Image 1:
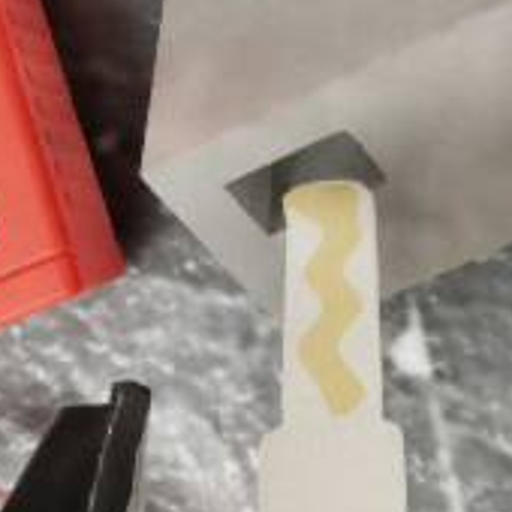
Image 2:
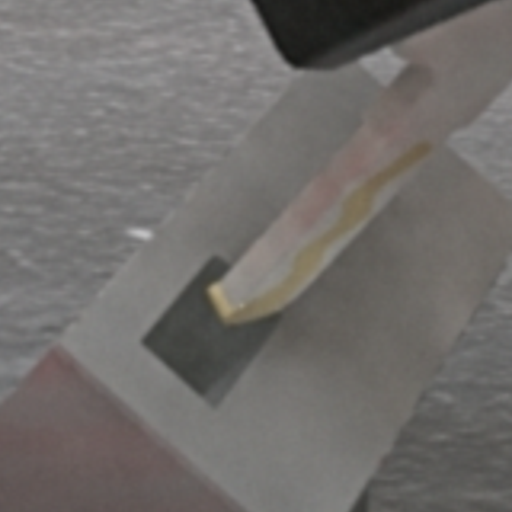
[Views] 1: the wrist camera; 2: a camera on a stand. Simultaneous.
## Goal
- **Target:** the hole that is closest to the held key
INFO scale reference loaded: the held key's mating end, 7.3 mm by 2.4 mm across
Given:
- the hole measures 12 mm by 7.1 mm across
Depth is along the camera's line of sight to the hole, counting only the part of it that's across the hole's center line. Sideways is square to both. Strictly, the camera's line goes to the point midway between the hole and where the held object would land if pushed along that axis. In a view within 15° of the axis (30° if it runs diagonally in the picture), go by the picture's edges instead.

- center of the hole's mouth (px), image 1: (306, 183)
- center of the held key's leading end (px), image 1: (328, 189)
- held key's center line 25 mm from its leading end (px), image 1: (328, 468)
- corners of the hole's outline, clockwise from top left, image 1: (221, 185), (345, 127), (390, 180), (268, 236)
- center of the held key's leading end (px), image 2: (239, 308)
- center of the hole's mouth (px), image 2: (214, 328)
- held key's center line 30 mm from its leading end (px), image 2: (477, 53)
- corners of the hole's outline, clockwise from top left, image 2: (215, 251), (286, 315), (215, 410), (138, 341)
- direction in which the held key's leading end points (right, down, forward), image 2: [-0.61, 0.62, 0.49]
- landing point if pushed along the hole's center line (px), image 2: (230, 317)
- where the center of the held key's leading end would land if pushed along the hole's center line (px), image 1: (328, 177)
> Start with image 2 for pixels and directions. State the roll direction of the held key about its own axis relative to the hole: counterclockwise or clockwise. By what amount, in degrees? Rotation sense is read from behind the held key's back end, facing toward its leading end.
clockwise, 27°
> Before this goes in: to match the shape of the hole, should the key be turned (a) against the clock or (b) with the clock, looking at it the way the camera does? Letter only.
a
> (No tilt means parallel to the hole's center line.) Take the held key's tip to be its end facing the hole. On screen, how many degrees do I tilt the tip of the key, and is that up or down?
2°, up
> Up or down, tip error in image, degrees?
Down 2°
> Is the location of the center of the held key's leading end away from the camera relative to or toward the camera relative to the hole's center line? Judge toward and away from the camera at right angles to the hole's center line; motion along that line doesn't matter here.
away
